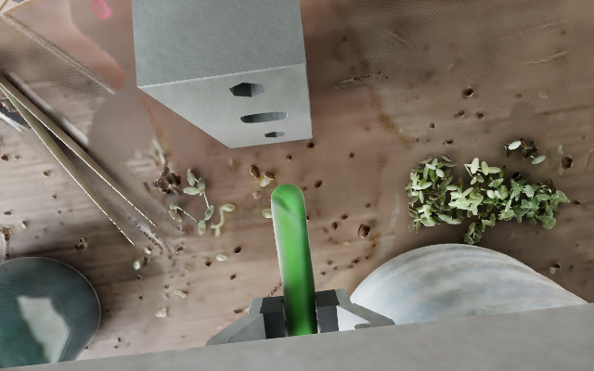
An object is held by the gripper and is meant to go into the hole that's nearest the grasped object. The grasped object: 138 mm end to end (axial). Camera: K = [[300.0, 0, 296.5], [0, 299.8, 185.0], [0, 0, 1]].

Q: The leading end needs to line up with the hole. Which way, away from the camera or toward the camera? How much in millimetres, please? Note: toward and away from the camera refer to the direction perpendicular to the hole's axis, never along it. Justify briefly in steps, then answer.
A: Leading end at x=285, y=184, hole at x=264, y=117
Gap along the axis ≈ 30.9 mm
Pushed straight in, it lands at x=278, y=119
Its miss has a component of 3.2 px away from the camera
Scale that way ≈ 0.67 px/mm
Offset = 3.2 / 0.67 = 4.8 mm
Answer: 4.8 mm toward
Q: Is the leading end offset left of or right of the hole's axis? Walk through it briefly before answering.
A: Leading end at x=285, y=184, hole at x=264, y=117
Gap along the axis ≈ 30.9 mm
Pushed straight in, it lands at x=278, y=119
Its miss has a component of 14.0 px right
Scale that way ≈ 2.17 px/mm
Offset = 14.0 / 2.17 = 6.5 mm
Answer: Right
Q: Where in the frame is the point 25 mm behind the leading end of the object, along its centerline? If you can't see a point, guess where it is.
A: x=291, y=239
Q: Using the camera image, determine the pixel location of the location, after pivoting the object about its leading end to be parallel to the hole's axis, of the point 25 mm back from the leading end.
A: x=291, y=239
